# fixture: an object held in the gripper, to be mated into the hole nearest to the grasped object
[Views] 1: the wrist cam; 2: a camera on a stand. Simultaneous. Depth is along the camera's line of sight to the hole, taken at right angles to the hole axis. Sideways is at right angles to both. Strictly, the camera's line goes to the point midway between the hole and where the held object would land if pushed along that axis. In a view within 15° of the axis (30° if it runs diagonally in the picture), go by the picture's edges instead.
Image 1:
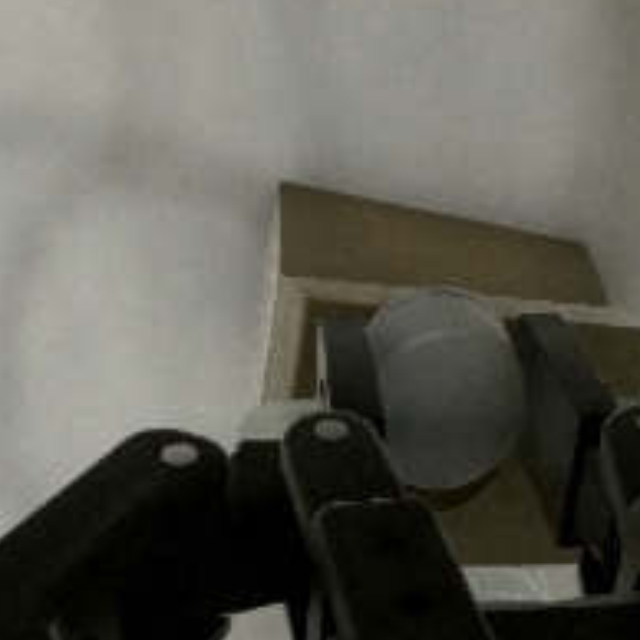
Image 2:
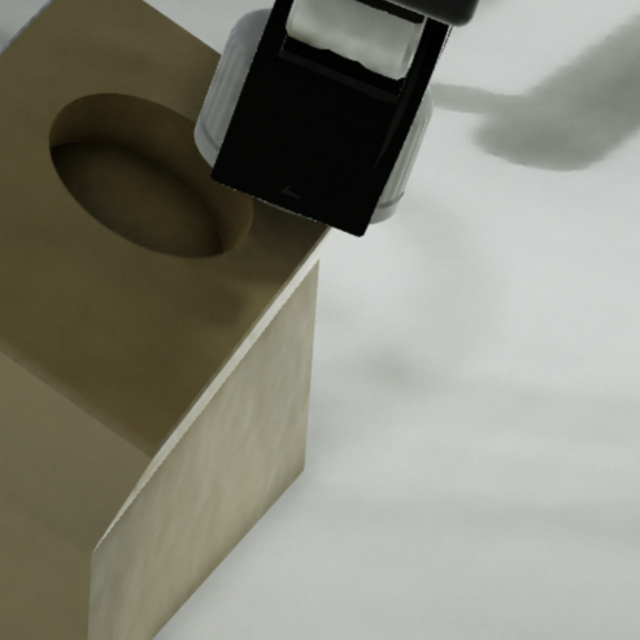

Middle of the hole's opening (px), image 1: (444, 436)
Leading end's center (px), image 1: (432, 366)
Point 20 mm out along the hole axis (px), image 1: (487, 476)
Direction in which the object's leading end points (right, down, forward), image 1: [0.02, -0.32, 0.95]
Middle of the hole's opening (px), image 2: (151, 174)
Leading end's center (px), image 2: (297, 165)
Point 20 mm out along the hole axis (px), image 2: (210, 74)
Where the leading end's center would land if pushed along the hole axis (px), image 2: (271, 207)
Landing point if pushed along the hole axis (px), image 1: (415, 353)
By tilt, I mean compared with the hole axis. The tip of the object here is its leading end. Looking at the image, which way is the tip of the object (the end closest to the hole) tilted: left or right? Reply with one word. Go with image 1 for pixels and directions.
right
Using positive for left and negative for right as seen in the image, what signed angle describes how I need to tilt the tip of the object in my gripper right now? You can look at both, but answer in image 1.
13°
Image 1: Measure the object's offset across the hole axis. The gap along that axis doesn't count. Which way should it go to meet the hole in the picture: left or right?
Right
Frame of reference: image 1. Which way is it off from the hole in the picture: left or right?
Left
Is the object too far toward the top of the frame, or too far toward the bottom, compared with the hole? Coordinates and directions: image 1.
Too far toward the top
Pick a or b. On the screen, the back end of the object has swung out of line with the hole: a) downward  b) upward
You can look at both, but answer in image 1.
a
